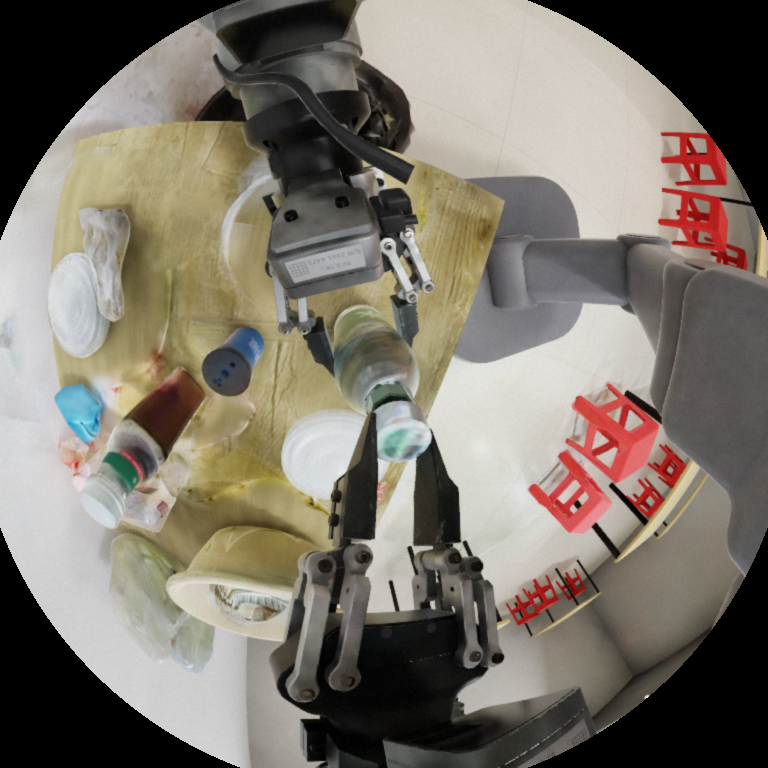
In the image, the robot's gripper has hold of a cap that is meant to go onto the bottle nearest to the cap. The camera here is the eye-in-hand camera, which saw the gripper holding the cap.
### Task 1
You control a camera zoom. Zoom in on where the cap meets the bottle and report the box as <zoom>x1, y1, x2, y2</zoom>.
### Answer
<zoom>330, 390, 440, 500</zoom>
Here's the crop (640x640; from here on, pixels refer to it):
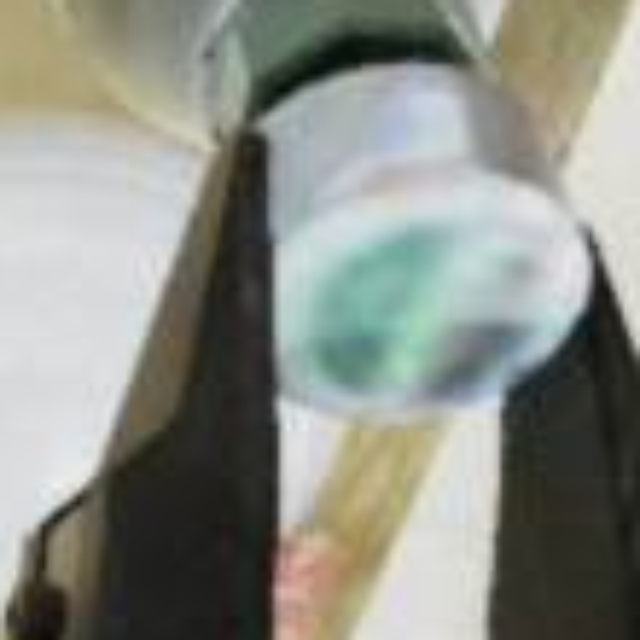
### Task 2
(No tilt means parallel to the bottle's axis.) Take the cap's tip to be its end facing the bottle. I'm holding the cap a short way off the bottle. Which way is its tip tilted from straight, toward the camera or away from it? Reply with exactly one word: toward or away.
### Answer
toward
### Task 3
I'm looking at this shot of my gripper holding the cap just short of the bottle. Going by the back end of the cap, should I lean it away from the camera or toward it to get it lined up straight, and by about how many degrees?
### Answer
Toward the camera, 8.7°
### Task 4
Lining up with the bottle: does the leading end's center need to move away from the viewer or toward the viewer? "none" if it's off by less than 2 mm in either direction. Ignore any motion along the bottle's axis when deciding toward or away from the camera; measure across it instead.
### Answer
Toward
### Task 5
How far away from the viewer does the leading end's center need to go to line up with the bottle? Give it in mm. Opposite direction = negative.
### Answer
-3.1
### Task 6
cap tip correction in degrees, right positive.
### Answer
-6.9
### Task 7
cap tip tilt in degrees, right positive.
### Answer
6.9
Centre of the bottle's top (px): [370, 140]
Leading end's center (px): [388, 192]
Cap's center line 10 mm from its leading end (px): [406, 275]
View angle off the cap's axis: 45.2°
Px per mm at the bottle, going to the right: 11.3
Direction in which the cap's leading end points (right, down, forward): [-0.11, -0.59, 0.80]
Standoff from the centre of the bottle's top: 3.9 mm
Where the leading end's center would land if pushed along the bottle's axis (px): [379, 168]
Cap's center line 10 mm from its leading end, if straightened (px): [414, 258]
